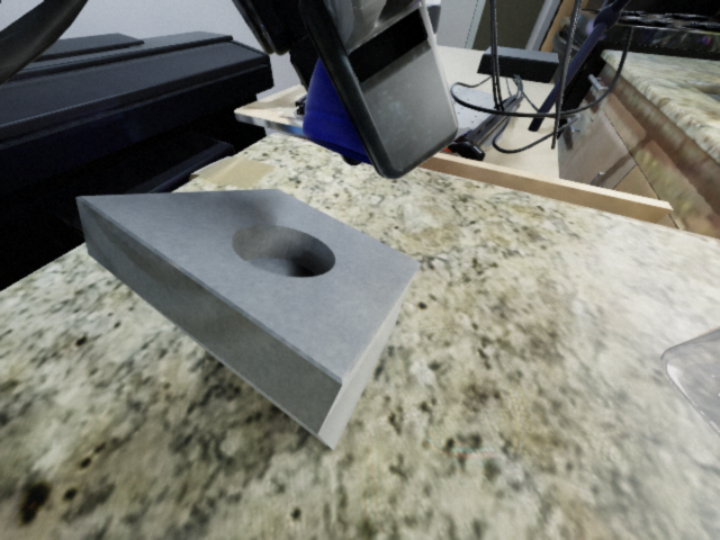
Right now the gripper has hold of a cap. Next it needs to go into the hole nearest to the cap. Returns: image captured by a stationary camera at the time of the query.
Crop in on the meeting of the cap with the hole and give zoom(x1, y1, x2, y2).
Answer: zoom(120, 30, 420, 330)
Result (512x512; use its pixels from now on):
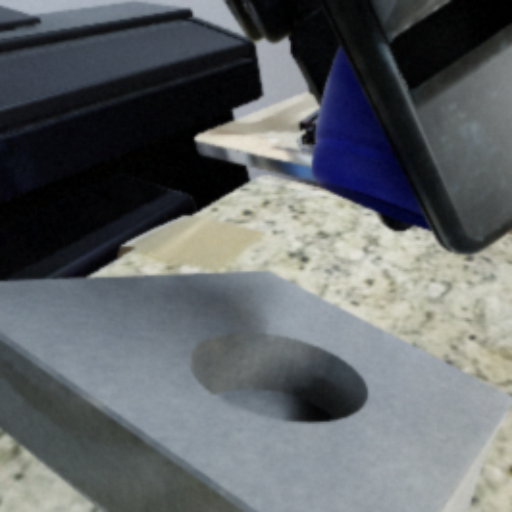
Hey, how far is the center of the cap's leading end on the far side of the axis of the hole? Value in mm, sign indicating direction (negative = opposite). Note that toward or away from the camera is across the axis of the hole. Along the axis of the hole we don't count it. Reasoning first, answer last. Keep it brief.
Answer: Leading end at [391, 212], hole at [285, 371]
Gap along the axis ≈ 31.5 mm
Pushed straight in, it lands at [345, 363]
Its miss has a component of 23.8 px further from the camera
Scale that way ≈ 2.18 px/mm
Offset = 23.8 / 2.18 = 10.9 mm
=> 10.9
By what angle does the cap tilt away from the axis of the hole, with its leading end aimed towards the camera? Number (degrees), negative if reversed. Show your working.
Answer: If it were straight, the cap would be seen about 86° from end-on
It's seen about 95° from end-on
Its tail end leans 95 - 86 = 9° further from the camera, so its leading end points nearer to the camera
=> 9
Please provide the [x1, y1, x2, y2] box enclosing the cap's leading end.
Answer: [309, 179, 468, 240]
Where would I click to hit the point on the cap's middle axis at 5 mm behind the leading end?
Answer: [400, 182]
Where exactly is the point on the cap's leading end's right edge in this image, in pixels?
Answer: [466, 240]
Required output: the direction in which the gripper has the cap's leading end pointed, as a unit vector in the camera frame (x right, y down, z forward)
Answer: [-0.31, 0.89, 0.32]
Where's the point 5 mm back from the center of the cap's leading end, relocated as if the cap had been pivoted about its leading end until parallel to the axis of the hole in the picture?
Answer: [400, 182]
